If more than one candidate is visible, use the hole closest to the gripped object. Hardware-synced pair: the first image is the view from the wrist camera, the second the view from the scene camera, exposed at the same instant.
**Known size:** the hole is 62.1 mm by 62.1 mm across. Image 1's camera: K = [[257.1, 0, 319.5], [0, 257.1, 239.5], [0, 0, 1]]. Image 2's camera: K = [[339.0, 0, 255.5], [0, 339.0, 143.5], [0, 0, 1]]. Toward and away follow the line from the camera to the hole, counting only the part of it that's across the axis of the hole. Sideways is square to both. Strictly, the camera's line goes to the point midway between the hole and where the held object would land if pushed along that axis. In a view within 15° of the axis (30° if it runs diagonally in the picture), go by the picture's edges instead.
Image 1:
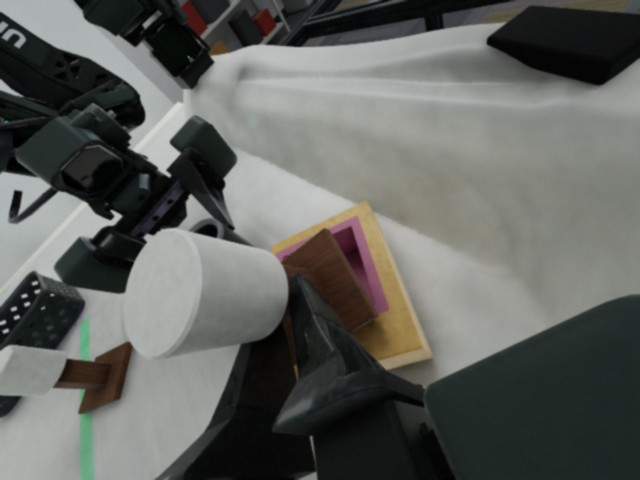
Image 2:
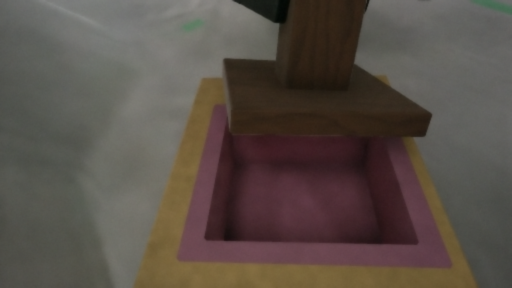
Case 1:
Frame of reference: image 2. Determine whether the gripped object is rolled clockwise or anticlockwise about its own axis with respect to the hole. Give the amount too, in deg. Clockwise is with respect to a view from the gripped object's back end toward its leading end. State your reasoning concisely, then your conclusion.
Across its leading end, its midline runs from (225, 99) to (382, 103)
Matched to the hole, that would run from (225, 94) to (387, 108)
So it's rolled about 10° anticlockwise
So: 10 degrees anticlockwise
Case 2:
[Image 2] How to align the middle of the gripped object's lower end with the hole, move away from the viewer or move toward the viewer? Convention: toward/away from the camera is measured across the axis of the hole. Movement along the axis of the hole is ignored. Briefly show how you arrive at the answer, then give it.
Image 2: leading end at (306, 101), hole at (303, 165)
Image 1: leading end at (314, 295), hole at (322, 276)
Let g be the gap along the axis, d the offset away from image 2's camera, and s the offset to the right in image 2
s ≈ -0.6 mm
In image 2 it looks 23.6 mm out along the axis: 0.7 g + 0.72 d = 23.6
In image 1 it looks -3.7 mm out along the axis: 0.59 g - 0.62 d + 0.52 s = -3.7
Solving: g = 14.2 mm, d = 19.0 mm
So: Toward
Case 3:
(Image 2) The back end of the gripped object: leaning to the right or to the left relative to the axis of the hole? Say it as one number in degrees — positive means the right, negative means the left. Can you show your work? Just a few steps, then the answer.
Leading end at (306, 101)
30 mm back along its center line: (319, 15)
If it were straight, that would be at (311, 22)
The difference has a component of 7.5 px to the right
At about 3.16 px/mm, that's 7.5 / 3.16 = 2.4 mm
Its back end leans asin(2.4 / 30) = 5° that way, so its leading end points to the left
So: 5
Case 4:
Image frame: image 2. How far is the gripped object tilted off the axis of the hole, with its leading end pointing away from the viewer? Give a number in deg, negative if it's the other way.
-16
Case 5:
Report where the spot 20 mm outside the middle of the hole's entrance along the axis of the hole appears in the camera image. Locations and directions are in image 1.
(307, 265)
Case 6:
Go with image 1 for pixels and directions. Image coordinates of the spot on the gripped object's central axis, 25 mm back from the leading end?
(291, 294)
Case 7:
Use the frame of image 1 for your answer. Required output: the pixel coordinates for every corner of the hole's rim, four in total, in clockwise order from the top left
(282, 257), (351, 225), (375, 303), (289, 333)
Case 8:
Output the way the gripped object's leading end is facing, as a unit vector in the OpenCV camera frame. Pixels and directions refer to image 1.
[0.49, 0.20, 0.85]
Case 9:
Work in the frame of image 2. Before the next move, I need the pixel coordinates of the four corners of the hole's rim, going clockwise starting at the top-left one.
(227, 113), (374, 112), (419, 244), (203, 240)
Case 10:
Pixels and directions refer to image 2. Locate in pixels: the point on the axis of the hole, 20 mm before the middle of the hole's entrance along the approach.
(306, 121)
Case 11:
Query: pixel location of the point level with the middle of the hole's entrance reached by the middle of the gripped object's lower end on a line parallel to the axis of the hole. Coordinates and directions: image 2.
(304, 131)
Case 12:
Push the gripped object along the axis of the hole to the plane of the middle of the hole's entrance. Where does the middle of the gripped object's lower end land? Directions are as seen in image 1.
(325, 302)
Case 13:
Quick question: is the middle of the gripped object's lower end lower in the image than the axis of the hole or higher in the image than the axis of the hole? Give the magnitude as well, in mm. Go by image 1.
12.7 mm lower
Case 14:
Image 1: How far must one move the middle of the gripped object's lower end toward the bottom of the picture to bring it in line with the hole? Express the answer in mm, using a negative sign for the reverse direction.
-12.7
